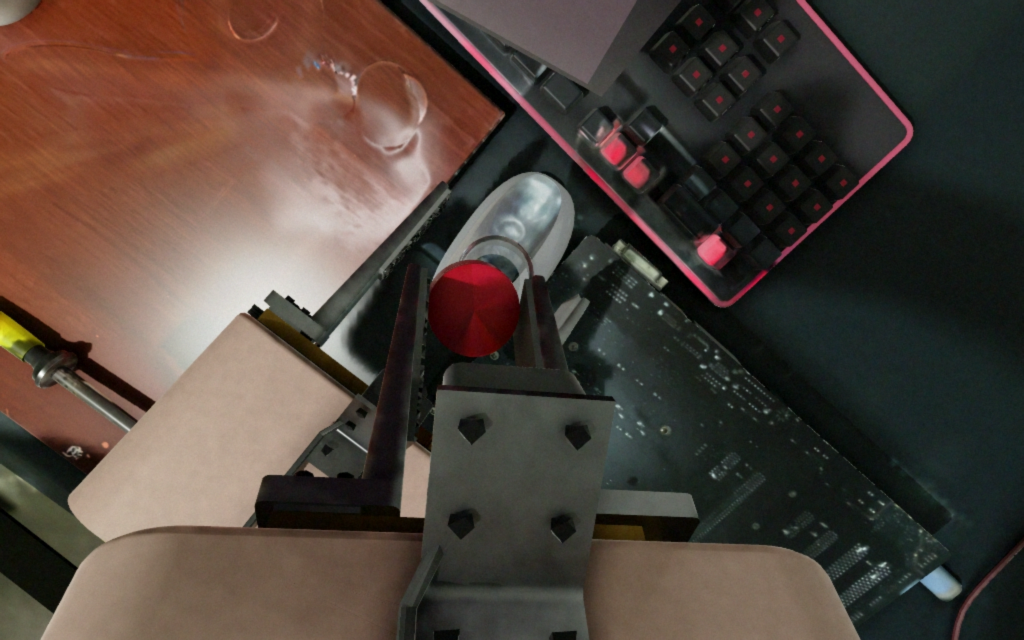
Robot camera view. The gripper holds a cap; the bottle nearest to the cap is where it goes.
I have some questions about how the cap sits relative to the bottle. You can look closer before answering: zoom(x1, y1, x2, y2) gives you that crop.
zoom(390, 200, 570, 380)
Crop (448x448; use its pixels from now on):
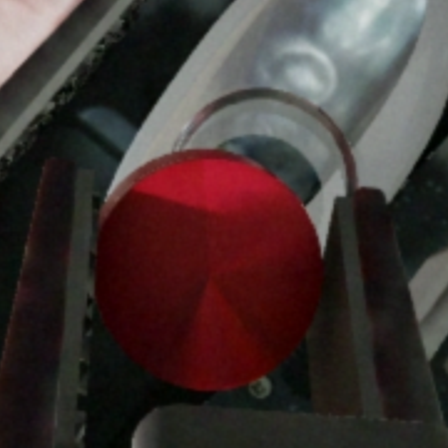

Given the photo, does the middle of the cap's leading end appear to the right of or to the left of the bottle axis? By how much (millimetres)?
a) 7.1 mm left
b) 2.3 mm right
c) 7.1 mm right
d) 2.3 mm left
a

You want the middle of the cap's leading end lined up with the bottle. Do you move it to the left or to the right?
Right

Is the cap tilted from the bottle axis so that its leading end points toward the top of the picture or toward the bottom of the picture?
Down

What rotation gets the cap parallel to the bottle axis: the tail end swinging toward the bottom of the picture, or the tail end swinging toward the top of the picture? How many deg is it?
4.0° down

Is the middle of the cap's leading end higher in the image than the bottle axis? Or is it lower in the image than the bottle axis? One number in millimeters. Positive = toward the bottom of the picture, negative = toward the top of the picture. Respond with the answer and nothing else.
7.1

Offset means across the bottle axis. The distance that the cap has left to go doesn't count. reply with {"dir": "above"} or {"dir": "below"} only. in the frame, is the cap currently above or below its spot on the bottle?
{"dir": "below"}

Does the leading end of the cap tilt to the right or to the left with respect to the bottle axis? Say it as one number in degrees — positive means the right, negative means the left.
-8.5

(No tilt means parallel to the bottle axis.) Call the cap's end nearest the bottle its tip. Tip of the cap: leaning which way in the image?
Left

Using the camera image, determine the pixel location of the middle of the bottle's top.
(255, 202)

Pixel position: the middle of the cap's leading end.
(201, 259)

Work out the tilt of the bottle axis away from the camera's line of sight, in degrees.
9.4

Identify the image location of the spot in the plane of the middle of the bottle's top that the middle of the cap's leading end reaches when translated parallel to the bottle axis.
(205, 252)
